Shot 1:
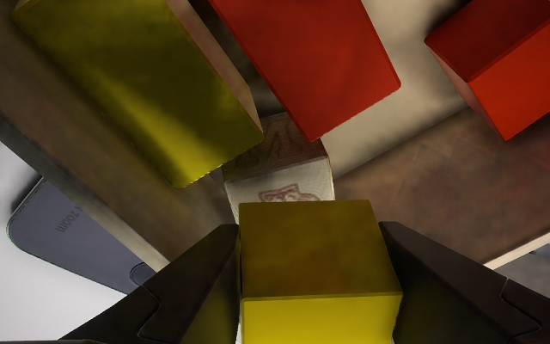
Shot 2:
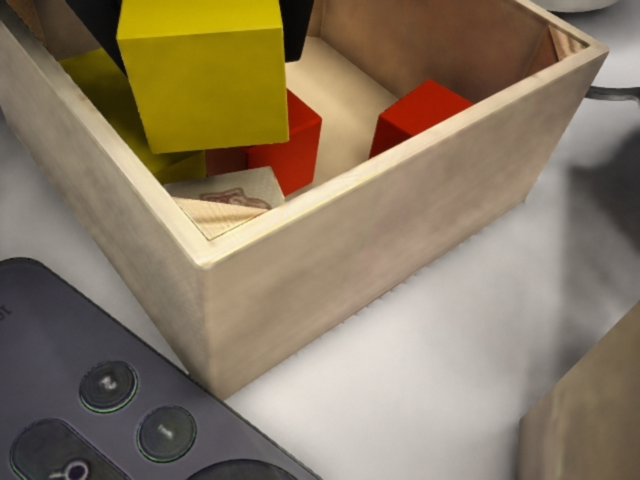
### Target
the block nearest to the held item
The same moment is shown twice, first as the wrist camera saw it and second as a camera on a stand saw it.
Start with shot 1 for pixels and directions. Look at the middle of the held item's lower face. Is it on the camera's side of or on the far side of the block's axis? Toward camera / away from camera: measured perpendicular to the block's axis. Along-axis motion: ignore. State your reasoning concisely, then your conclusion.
Shot 1: leading end at (300, 248), block at (285, 208)
Shot 2: leading end at (219, 106), block at (231, 213)
Let g be the gap along the axis, d the offset away from shot 1's camera, and s the offset to the right in shot 1
s ≈ 0.8 mm
In shot 1 it looks 9.9 mm out along the axis: 0.68 g + 0.73 d = 9.9
In shot 2 it looks 24.1 mm out along the axis: 0.66 g - 0.72 d + 0.22 s = 24.1
Solving: g = 25.3 mm, d = -10.0 mm
=> camera's side
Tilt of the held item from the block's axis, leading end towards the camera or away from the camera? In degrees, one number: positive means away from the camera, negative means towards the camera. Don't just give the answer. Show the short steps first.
If it were straight, the held item would be seen about 47° from end-on
It's seen about 45° from end-on
Its tail end leans 47 - 45 = 2° towards the camera, so its leading end points away from the camera
=> 2
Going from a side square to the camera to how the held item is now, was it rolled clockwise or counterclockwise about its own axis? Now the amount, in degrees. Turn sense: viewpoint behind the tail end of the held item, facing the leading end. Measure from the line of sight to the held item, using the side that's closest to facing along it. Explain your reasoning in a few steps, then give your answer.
Across its leading end, its midline runs from (238, 250) to (361, 246)
Square to the camera, that would run from (240, 258) to (361, 237)
So it's rolled about 11° clockwise
=> clockwise, 11°
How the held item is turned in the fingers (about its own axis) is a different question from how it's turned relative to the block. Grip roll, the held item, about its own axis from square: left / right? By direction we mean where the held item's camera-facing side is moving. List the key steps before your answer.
Across its leading end, its midline runs from (238, 250) to (361, 246)
Square in the fingers, that would run from (238, 251) to (361, 244)
So it's rolled about 2° right
=> right
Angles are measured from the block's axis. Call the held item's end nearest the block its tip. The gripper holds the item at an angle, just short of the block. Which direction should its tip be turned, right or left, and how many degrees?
Left, 5 degrees
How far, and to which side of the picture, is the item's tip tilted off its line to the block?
5° to the right
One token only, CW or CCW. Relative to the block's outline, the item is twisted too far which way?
CW
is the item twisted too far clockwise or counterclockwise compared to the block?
clockwise
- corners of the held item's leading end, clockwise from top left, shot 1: (238, 201), (369, 198), (354, 288), (239, 292)
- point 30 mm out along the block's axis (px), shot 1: (310, 289)
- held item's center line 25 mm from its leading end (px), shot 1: (316, 337)
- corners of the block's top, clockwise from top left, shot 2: (160, 182), (271, 163), (306, 245), (184, 272)
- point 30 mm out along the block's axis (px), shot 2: (229, 119)
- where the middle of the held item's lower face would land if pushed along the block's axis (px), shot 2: (222, 184)
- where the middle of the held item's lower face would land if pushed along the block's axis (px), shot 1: (280, 181)
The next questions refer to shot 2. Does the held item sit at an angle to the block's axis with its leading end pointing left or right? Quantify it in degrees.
right, 6°
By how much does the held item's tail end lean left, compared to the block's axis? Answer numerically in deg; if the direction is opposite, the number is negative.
6
